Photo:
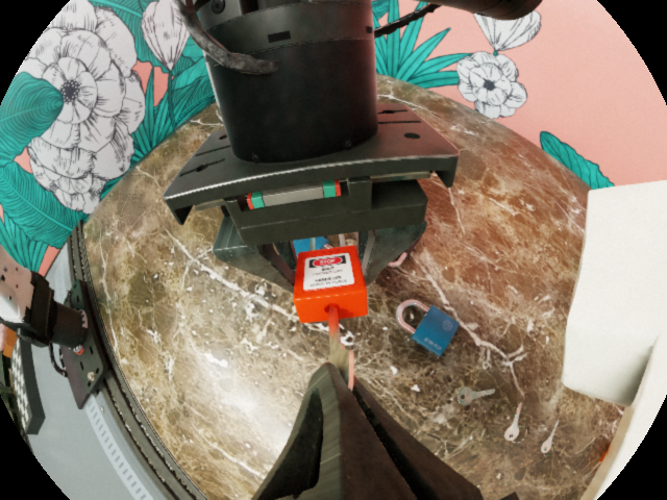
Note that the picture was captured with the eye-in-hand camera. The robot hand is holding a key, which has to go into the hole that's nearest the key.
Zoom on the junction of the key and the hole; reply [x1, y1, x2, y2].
[280, 270, 390, 380]
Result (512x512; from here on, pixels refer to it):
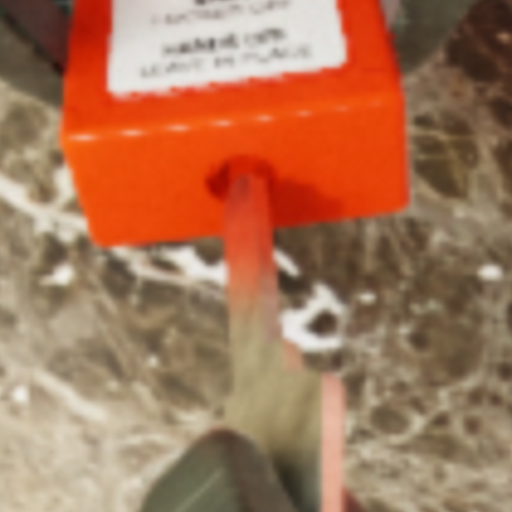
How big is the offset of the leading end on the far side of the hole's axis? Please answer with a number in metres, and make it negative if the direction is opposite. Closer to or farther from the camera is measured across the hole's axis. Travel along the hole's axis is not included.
-0.0002
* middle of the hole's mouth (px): (241, 180)
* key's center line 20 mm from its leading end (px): (253, 307)
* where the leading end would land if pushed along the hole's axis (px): (241, 178)
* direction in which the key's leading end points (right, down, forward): [-0.06, -0.45, 0.89]
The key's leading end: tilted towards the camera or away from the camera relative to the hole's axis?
away
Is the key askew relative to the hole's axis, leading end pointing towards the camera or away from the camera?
away
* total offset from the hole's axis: 0.0002 m
